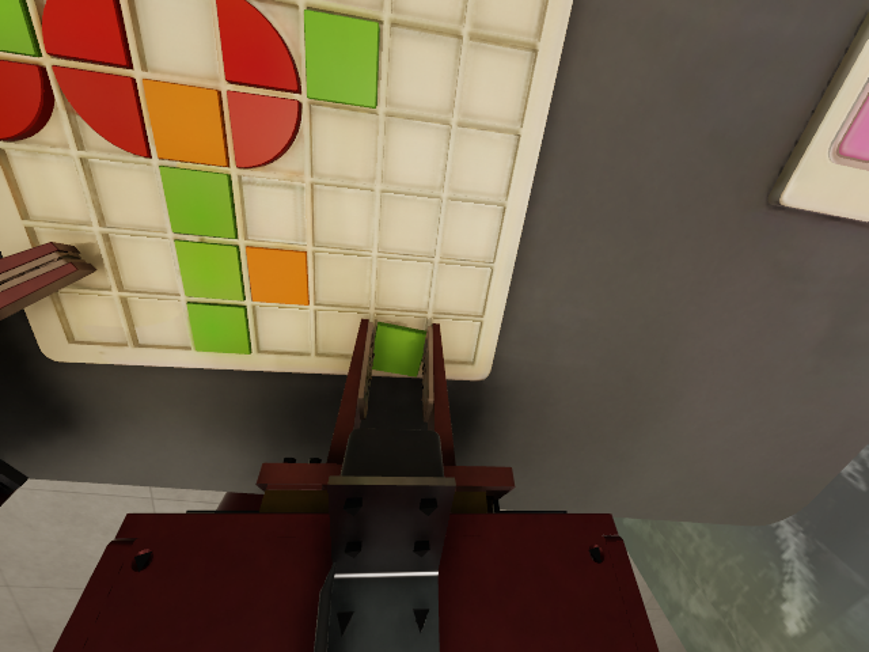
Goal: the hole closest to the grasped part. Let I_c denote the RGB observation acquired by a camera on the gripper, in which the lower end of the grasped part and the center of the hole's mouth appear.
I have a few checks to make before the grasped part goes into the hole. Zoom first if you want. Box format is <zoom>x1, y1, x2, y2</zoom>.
<zoom>320, 270, 460, 410</zoom>
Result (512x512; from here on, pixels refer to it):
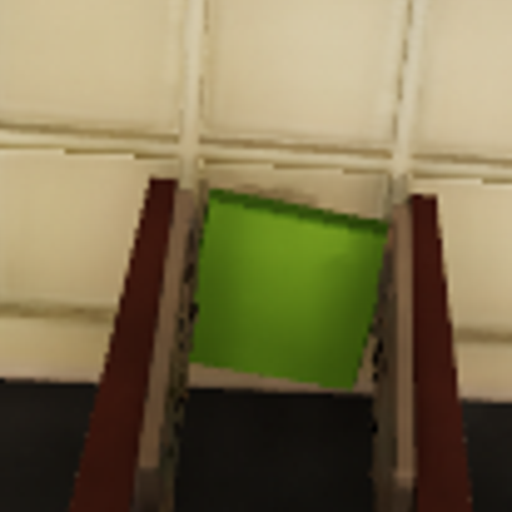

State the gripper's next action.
Roll the grasped part 7° anticlockwise, as seen from its back end. Move the grasped part 0.0049 m toward the viewer. Then guide it straight in.

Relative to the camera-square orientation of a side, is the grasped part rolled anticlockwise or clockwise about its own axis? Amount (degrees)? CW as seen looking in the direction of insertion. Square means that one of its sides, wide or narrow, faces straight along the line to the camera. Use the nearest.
clockwise, 8°

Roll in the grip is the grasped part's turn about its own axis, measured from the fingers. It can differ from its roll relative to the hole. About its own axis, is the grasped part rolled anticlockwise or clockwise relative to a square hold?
clockwise

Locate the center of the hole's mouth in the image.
(286, 252)

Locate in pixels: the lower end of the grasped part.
(284, 285)

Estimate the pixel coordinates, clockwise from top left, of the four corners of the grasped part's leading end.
(210, 186), (394, 223), (353, 376), (178, 345)

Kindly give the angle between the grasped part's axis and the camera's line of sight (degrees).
29°

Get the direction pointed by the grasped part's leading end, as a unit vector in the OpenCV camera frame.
[-0.07, -0.43, 0.90]

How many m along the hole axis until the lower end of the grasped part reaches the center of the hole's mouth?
0.0007 m

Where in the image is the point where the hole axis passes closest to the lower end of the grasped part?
(286, 254)

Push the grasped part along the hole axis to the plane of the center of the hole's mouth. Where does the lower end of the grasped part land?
(284, 283)
